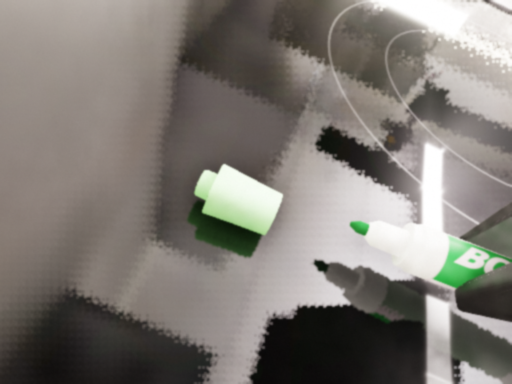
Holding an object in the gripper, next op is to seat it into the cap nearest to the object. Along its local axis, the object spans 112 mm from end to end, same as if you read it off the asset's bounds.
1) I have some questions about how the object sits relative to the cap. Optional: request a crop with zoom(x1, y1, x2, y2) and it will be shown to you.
zoom(250, 90, 470, 310)
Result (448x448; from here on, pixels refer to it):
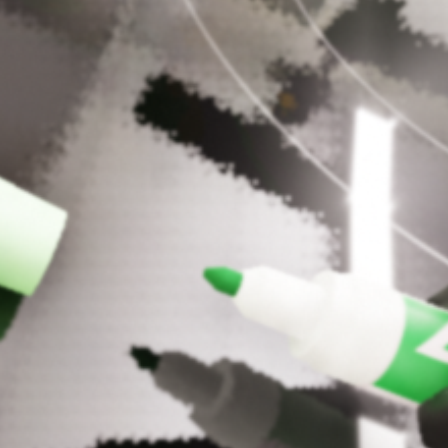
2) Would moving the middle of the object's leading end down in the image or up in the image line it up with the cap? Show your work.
Leading end at [204, 271], cap at [47, 254]
Gap along the axis ≈ 25.5 mm
Pushed straight in, it lands at [67, 210]
Its miss has a component of 47.6 px up in the image
Scale that way ≈ 5.87 px/mm
Offset = 47.6 / 5.87 = 8.1 mm
Final answer: down
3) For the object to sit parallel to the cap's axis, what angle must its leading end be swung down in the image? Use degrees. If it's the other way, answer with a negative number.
-3
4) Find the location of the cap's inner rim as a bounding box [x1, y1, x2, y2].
[30, 216, 65, 291]
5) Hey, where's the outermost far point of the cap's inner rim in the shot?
[44, 251]
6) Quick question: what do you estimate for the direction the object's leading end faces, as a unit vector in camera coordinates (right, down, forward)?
[-0.93, -0.36, 0.05]
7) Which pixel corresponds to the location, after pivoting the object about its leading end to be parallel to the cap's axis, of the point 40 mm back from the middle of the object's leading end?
[415, 366]
